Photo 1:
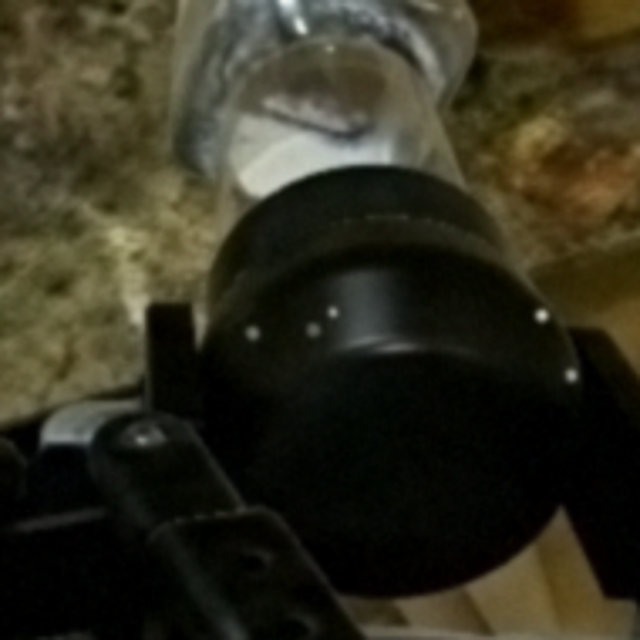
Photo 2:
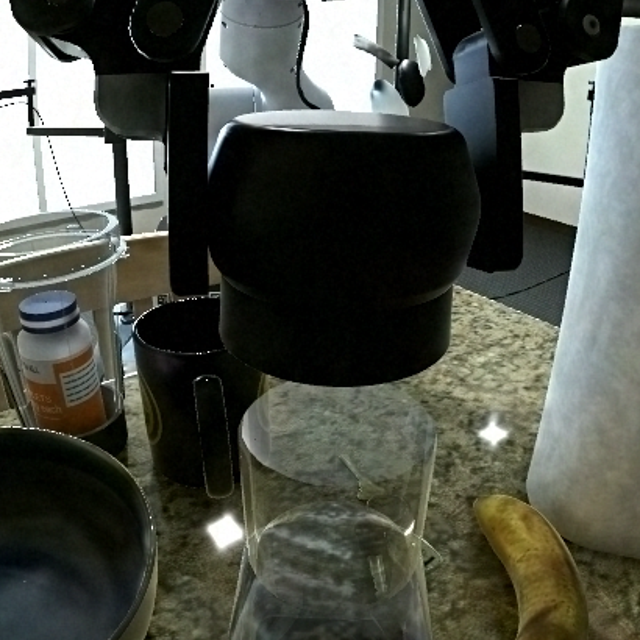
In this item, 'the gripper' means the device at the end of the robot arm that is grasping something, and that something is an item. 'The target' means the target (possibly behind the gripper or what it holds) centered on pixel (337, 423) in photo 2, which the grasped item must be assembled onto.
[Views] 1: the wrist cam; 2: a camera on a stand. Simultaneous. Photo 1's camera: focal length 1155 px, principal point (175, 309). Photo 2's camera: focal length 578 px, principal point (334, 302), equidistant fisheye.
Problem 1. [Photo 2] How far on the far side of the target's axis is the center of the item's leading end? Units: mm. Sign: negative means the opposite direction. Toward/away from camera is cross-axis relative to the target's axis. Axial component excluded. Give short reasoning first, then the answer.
Photo 2: leading end at (335, 326), target at (337, 423)
Photo 1: leading end at (358, 299), target at (345, 242)
Let g be the gap along the axis, d the offset away from photo 2's camera, and s the offset to the right in photo 2
s ≈ -1.2 mm
In photo 2 it looks 19.8 mm out along the axis: 0.82 g + 0.57 d = 19.8
In photo 1 it looks 9.1 mm out along the axis: 0.52 g - 0.73 d + 0.45 s = 9.1
Solving: g = 22.3 mm, d = 2.7 mm
Answer: 2.7
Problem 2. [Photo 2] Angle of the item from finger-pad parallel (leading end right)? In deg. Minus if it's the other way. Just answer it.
0
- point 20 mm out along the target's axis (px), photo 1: (356, 307)
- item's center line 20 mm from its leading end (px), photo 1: (374, 379)
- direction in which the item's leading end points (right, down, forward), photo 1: [0.02, -0.58, 0.82]
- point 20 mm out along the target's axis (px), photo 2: (340, 342)
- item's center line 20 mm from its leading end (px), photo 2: (339, 233)
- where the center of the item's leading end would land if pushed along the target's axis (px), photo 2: (332, 415)
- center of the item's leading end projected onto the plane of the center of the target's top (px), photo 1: (345, 227)
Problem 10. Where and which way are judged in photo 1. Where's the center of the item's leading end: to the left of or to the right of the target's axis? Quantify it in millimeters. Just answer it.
right, 0.5 mm
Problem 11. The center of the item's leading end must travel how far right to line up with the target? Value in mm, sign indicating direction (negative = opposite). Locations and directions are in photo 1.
-0.5
